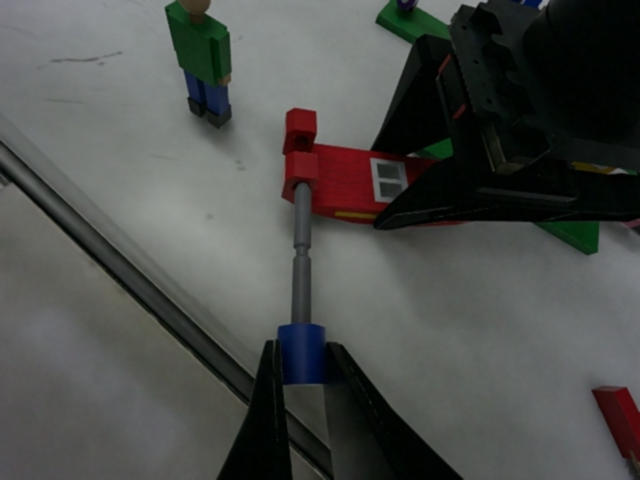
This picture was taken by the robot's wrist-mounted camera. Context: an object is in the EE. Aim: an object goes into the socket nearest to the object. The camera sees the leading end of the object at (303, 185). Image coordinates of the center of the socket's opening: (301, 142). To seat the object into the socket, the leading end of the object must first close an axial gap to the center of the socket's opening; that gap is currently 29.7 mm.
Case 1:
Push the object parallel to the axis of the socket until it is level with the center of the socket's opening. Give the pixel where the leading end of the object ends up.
(302, 137)

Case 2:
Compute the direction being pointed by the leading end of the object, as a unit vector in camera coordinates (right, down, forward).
[-0.02, -0.88, 0.47]

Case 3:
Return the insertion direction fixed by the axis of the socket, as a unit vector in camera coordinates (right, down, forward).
[-0.03, -0.93, 0.36]

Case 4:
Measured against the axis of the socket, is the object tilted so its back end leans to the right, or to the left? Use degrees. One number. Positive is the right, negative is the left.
-1

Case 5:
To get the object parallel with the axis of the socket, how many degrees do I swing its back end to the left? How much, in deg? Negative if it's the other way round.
-1

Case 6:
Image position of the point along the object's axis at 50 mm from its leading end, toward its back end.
(301, 280)

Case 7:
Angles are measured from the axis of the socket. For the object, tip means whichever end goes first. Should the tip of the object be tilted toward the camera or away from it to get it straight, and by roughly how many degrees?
Toward the camera, 7°

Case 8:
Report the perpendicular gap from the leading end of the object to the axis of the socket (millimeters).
4 mm
